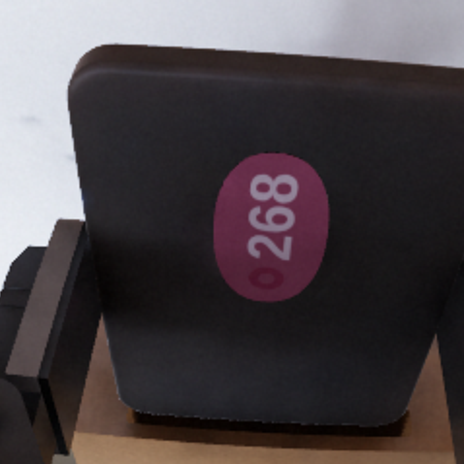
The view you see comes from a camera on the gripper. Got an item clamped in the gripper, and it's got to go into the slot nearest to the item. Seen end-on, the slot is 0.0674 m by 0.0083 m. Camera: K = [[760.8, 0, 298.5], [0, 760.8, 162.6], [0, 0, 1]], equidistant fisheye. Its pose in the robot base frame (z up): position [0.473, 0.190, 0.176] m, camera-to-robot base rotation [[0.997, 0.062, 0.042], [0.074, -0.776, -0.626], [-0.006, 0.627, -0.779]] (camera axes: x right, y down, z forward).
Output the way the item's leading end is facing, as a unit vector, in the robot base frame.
[0.00, -1.00, -0.06]
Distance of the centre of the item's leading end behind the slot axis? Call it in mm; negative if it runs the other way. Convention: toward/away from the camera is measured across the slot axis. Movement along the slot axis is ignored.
0
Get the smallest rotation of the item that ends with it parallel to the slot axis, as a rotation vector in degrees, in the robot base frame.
[-3, 0, 0]
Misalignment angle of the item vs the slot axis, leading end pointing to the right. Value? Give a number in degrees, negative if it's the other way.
-0.4
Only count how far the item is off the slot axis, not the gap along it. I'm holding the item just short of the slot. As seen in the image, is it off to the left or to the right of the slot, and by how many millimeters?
To the left, 2 mm
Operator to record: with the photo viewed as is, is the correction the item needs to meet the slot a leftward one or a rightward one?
Rightward
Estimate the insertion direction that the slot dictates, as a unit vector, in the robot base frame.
[0.00, -1.00, 0.00]
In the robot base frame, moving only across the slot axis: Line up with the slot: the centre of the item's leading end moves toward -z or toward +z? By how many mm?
1 mm +z
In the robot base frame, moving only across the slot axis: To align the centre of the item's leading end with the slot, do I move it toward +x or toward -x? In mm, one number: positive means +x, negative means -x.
2
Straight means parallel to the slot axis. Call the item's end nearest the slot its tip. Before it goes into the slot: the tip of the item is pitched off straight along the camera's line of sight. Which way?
Away from the lens
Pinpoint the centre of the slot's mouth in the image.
(269, 418)
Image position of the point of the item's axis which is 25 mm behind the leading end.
(267, 353)
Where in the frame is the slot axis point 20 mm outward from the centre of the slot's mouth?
(274, 369)
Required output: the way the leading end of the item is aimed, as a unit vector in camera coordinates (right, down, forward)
[-0.08, 0.74, 0.67]
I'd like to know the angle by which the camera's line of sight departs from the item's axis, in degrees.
28.9
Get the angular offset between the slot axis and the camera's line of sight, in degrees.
31.9
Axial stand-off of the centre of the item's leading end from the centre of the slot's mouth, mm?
2 mm
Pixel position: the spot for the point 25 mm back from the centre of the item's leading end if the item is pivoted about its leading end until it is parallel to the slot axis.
(266, 348)
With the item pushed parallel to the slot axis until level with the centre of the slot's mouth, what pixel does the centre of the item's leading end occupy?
(261, 415)
